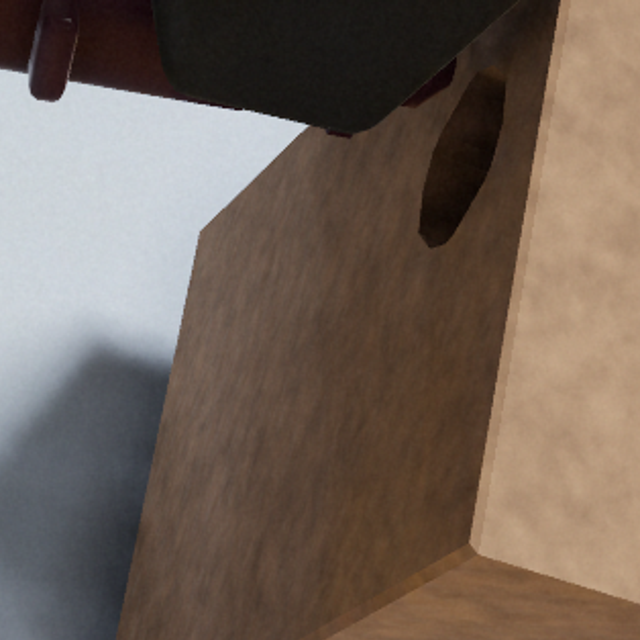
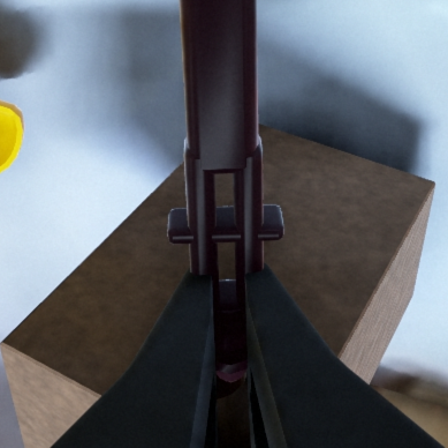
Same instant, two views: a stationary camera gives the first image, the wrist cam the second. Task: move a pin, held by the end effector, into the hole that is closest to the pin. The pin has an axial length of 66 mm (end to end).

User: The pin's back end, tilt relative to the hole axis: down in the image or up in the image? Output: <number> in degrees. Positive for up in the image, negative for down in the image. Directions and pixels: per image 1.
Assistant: -9
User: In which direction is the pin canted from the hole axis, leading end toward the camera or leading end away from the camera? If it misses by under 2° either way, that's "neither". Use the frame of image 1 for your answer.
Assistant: Toward
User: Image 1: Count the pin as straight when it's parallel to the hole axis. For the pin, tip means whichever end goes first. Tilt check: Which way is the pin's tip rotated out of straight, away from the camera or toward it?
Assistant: The tip is rotated 4° toward the camera.
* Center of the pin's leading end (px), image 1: [451, 69]
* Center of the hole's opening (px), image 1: [461, 157]
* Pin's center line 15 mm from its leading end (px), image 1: [233, 29]
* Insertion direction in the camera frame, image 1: [0.90, 0.27, 0.35]
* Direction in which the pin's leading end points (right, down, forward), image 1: [0.96, 0.13, 0.26]
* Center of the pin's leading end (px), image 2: [230, 376]
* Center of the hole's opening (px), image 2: [209, 364]
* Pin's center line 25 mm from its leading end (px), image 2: [225, 236]
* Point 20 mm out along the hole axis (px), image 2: [207, 274]
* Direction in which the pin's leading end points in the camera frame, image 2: [0.02, 0.91, 0.42]
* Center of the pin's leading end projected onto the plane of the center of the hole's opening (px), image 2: [230, 386]
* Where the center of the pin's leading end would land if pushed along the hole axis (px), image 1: [484, 81]
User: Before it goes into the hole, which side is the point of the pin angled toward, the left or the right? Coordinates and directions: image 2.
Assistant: It's angled toward the right.
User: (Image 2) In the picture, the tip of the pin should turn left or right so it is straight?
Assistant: left
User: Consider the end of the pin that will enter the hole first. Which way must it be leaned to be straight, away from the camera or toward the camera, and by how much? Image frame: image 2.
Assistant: Away from the camera, 10°
